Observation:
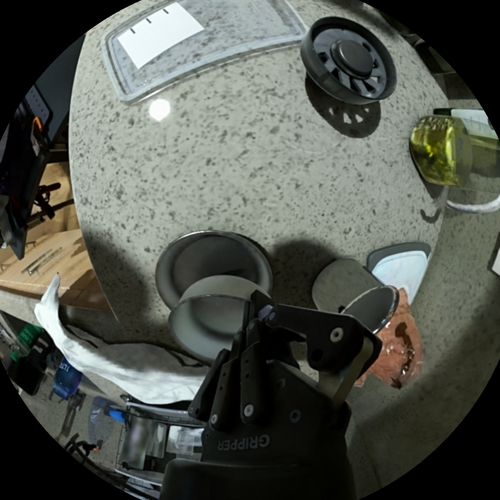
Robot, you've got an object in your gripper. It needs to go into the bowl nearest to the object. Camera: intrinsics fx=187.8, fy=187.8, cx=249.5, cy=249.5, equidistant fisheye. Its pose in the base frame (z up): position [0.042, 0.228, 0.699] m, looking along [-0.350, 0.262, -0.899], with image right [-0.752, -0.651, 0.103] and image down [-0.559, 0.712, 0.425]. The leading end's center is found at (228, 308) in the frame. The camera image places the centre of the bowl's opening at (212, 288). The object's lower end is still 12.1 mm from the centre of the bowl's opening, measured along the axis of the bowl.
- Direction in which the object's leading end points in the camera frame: [0.02, -0.45, 0.89]
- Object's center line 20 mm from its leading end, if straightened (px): (229, 321)
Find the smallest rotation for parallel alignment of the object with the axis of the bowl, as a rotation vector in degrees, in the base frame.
[6, -4, 0]
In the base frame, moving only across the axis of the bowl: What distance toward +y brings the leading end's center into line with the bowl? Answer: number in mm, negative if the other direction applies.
-4.5
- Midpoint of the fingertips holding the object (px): (259, 300)
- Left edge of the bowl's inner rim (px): (157, 283)
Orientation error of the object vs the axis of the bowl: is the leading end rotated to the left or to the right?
Right
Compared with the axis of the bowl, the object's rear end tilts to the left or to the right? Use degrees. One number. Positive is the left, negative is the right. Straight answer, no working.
7
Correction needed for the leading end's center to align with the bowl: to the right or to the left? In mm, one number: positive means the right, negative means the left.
-18.6
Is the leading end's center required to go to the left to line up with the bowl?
Yes
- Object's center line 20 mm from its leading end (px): (226, 321)
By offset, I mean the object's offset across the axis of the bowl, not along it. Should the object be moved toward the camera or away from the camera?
toward the camera
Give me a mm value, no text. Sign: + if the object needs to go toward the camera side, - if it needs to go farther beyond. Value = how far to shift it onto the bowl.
18.1
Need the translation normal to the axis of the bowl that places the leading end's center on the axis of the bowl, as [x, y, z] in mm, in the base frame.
[25.6, -4.5, 0.0]
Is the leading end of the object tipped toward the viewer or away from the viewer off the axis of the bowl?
Toward
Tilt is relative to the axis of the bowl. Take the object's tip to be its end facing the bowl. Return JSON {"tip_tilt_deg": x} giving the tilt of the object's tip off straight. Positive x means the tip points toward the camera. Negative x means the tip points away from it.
{"tip_tilt_deg": 2}
